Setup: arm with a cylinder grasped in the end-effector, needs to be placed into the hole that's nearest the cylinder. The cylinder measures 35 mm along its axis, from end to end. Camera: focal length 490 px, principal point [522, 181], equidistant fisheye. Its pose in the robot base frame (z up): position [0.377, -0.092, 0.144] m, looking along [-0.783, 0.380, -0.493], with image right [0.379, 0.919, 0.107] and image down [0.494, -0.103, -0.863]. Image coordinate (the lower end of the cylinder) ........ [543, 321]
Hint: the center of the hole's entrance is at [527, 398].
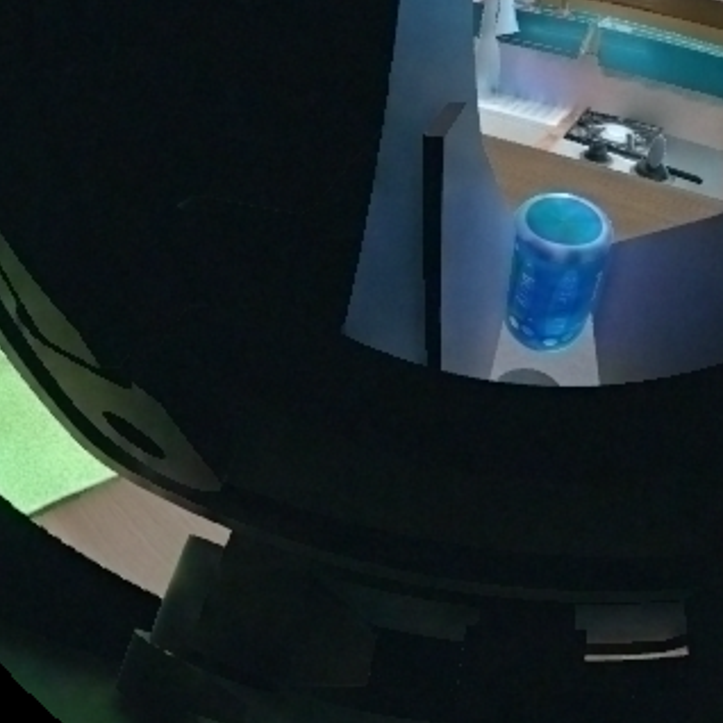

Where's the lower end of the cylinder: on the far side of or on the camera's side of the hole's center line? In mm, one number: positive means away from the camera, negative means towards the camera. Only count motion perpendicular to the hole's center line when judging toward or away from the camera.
+0.4

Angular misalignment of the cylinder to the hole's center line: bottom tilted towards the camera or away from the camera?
away

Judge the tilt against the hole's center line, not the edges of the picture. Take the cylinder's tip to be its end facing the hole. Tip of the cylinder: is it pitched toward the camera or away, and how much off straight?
Away, 7°

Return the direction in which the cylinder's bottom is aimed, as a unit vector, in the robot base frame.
[-0.11, 0.04, -0.99]

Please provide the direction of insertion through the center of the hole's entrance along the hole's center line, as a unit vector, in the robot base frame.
[0.00, 0.00, -1.00]

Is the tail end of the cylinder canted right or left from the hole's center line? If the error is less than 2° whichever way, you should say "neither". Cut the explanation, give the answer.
neither

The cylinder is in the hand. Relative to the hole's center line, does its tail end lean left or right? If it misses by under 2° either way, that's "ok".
ok

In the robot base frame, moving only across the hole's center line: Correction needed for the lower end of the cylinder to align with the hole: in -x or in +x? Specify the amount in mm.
0.3 mm +x
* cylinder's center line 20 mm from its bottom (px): [555, 269]
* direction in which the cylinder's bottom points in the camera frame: [-0.11, 0.80, 0.59]
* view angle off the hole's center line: 36°
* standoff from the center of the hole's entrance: 34.4 mm
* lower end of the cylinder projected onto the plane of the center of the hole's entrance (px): [528, 397]
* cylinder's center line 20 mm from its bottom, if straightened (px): [555, 262]
